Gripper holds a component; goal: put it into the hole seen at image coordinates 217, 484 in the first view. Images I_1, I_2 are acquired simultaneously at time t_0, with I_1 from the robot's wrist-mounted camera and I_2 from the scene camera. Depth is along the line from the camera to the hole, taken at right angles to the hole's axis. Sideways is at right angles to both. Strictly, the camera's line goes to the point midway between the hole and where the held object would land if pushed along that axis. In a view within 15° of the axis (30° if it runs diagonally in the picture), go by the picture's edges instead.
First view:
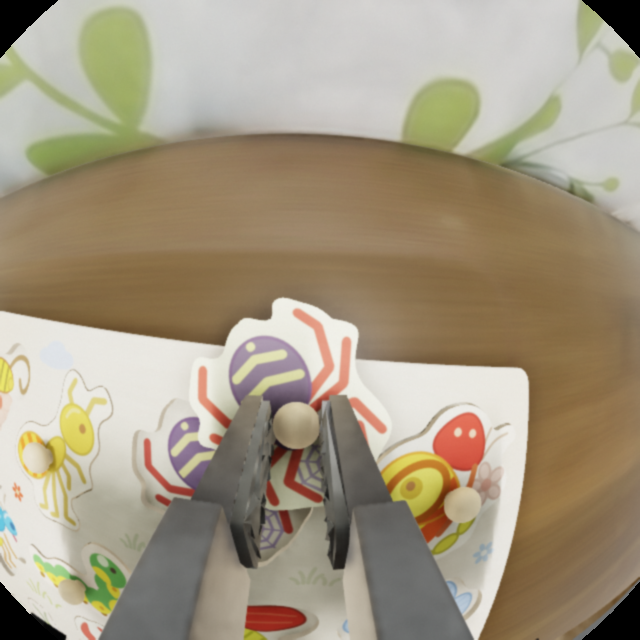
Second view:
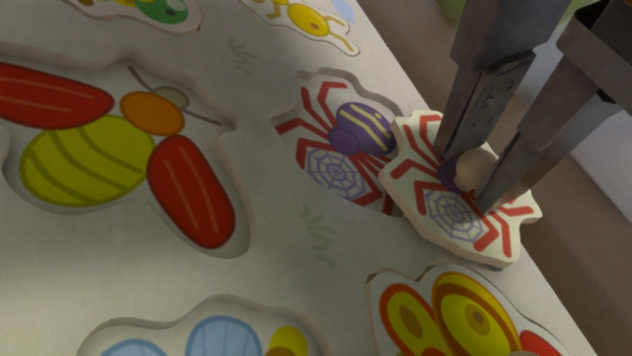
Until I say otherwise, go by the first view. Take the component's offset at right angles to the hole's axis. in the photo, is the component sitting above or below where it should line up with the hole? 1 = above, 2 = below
1
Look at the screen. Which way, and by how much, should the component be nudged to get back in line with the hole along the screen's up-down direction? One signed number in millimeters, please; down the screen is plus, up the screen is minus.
+26 mm
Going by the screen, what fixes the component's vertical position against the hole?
Bring it lower
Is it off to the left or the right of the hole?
right
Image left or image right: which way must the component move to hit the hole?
Image left
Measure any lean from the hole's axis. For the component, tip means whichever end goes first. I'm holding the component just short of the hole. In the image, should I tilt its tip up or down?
Down
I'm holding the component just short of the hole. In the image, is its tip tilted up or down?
Up
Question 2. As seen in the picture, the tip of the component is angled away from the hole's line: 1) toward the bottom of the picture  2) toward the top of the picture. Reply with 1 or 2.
2
